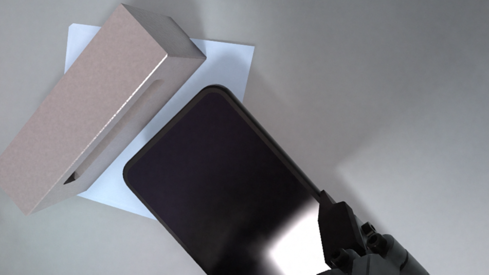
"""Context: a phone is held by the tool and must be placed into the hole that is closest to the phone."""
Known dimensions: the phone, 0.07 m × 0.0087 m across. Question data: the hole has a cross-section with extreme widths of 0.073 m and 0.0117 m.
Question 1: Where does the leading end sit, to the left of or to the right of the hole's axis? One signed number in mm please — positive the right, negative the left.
20.2

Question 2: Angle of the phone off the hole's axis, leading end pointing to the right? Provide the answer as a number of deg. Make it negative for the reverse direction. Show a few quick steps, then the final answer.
Leading end at [164, 126]
50 mm back along its center line: [235, 204]
If it were straight, that would be at [236, 204]
The difference has a component of 0.1 px to the right
At about 2.15 px/mm, that's 0.1 / 2.15 = 0.0 mm
Its tail end leans asin(0.0 / 50) = 0° that way
Final answer: 0

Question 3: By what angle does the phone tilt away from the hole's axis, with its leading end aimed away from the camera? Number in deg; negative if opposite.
-5
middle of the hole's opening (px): [113, 133]
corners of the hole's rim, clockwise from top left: [155, 79], [167, 79], [77, 179], [61, 185]
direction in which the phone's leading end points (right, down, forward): [-0.67, -0.74, -0.01]
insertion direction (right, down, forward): [-0.68, -0.73, 0.08]
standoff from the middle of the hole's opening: 13.8 mm
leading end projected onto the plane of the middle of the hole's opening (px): [145, 104]
